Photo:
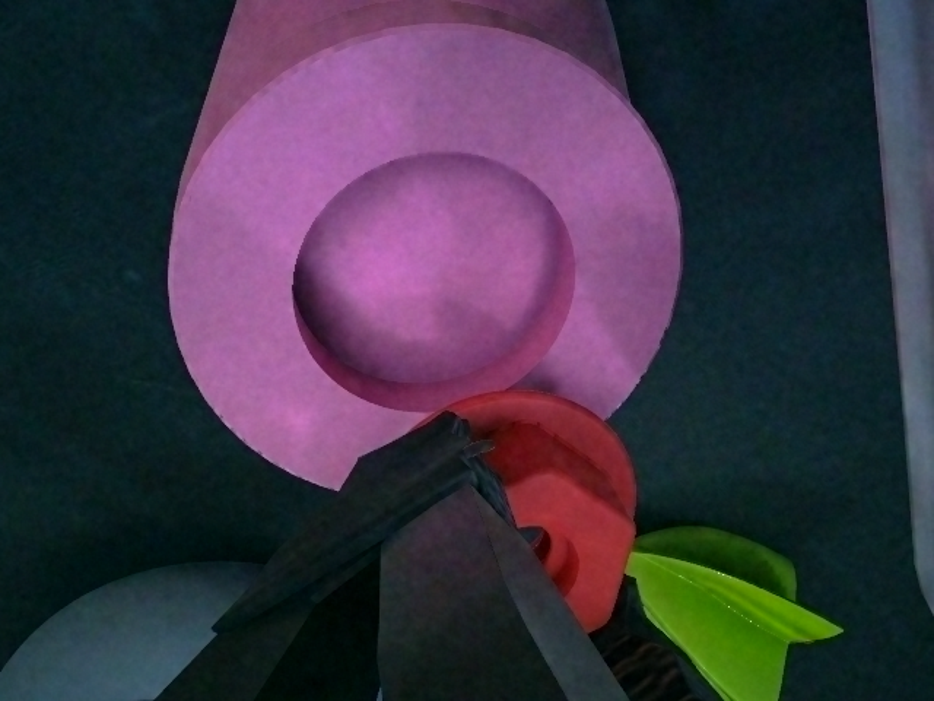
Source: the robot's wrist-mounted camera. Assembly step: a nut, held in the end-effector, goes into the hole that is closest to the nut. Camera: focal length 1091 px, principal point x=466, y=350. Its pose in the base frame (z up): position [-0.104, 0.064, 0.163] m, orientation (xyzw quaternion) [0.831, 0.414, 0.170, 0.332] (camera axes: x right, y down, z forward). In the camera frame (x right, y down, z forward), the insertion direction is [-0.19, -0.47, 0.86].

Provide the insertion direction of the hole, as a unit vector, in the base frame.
[0.10, -0.30, -0.95]

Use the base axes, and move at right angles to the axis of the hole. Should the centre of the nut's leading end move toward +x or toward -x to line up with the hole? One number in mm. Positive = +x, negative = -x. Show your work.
Move to the right ≈ 2.2 mm, along [0.37, 0.90, -0.24]
Move further from the camera ≈ -24.2 mm, along [0.92, -0.33, 0.20]
x: 2.2 × 0.37 + -24.2 × 0.92 = -21.4 mm
=> -21.4

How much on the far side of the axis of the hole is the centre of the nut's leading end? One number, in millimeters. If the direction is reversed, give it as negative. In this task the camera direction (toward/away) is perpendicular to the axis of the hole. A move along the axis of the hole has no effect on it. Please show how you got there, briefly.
Leading end at x=499, y=511, hole at x=437, y=290
Gap along the axis ≈ 14.8 mm
Pushed straight in, it lands at x=476, y=446
Its miss has a component of 159.7 px further from the camera
Scale that way ≈ 6.6 px/mm
Offset = 159.7 / 6.6 = 24.2 mm
=> 24.2

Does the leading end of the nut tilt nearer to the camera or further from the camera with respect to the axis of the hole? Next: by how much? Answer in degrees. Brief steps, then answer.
If it were straight, the nut would be seen about 39° from end-on
It's seen about 36° from end-on
Its tail end leans 39 - 36 = 3° nearer to the camera, so its leading end points further from the camera
=> 3 deg further

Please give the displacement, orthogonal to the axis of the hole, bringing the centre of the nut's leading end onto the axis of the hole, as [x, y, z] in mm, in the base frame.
[-21.5, 10.0, -5.3]

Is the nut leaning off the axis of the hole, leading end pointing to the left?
yes

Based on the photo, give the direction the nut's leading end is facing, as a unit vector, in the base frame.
[0.13, -0.34, -0.93]
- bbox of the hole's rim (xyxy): [292, 151, 575, 412]
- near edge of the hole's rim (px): x=390, y=161
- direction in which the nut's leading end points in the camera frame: [-0.20, -0.42, 0.88]
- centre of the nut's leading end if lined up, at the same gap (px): x=458, y=345
